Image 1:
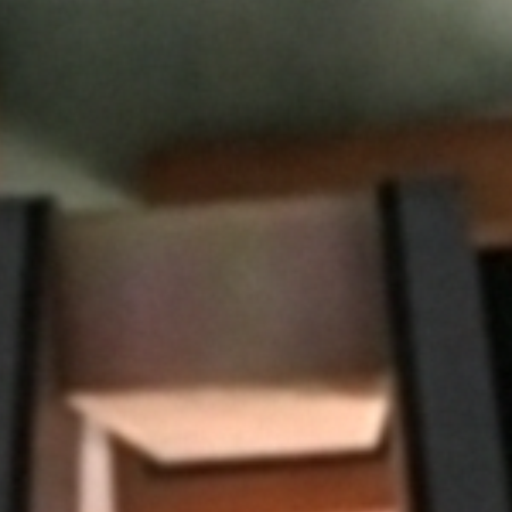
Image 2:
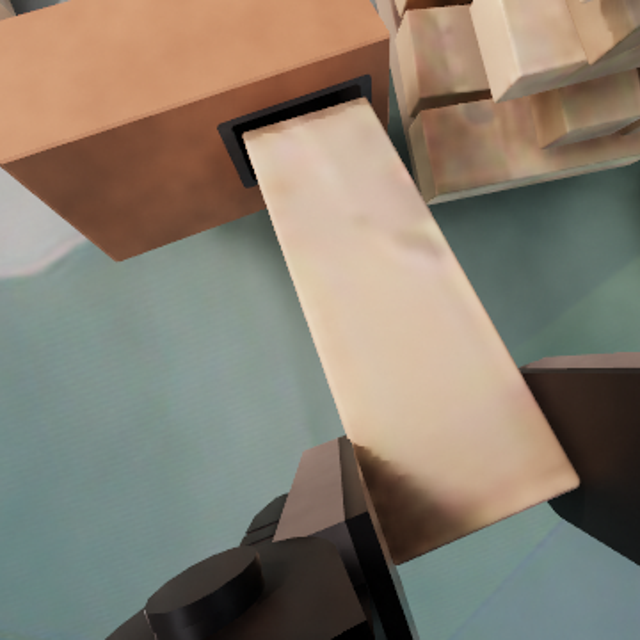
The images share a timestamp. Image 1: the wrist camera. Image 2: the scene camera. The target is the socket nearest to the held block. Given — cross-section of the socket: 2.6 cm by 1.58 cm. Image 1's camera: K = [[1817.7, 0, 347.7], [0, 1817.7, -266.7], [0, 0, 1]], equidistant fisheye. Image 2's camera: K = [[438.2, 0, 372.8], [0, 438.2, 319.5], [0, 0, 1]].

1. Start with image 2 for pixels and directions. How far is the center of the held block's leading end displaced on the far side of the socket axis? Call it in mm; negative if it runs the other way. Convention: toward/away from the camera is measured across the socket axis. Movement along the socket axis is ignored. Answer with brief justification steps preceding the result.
Image 2: leading end at (311, 143), socket at (303, 135)
Image 1: leading end at (262, 391), socket at (270, 394)
Let g be the gap along the axis, d the offset away from image 2's camera, and s the offset to the right in image 2
s ≈ 0.7 mm
In image 2 it looks 1.9 mm out along the axis: 0.73 g + 0.68 d = 1.9
In image 1 it looks 0.6 mm out along the axis: 0.21 g + 0.96 d + 0.16 s = 0.6
Solving: g = 2.7 mm, d = -0.1 mm
Answer: -0.1
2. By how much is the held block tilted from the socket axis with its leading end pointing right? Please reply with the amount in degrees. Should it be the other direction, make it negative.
1
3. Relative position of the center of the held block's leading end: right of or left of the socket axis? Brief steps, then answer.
Leading end at (311, 143), socket at (303, 135)
Gap along the axis ≈ 2.7 mm
Pushed straight in, it lands at (306, 133)
Its miss has a component of 3.6 px right
Scale that way ≈ 4.89 px/mm
Offset = 3.6 / 4.89 = 0.7 mm
Answer: Right
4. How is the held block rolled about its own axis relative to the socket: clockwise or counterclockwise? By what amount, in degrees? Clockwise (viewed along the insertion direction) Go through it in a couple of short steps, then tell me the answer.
Across its leading end, its midline runs from (251, 161) to (368, 125)
Matched to the socket, that would run from (252, 161) to (368, 125)
So it's rolled about 1° clockwise
Answer: 1 deg clockwise
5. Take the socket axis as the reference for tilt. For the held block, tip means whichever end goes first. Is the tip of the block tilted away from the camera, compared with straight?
Yes
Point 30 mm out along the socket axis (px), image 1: (244, 337)
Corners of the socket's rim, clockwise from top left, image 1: (155, 338), (376, 318), (389, 449), (163, 468)
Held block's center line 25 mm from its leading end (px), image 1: (251, 368)
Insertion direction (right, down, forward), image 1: [0.05, 0.53, 0.85]
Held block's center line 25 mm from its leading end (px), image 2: (352, 236)
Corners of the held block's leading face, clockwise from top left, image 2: (240, 131), (366, 94), (370, 153), (261, 187)
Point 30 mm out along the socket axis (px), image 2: (359, 254)
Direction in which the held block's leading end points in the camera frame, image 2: [-0.36, -0.84, 0.42]
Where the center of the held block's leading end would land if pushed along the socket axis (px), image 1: (264, 396)
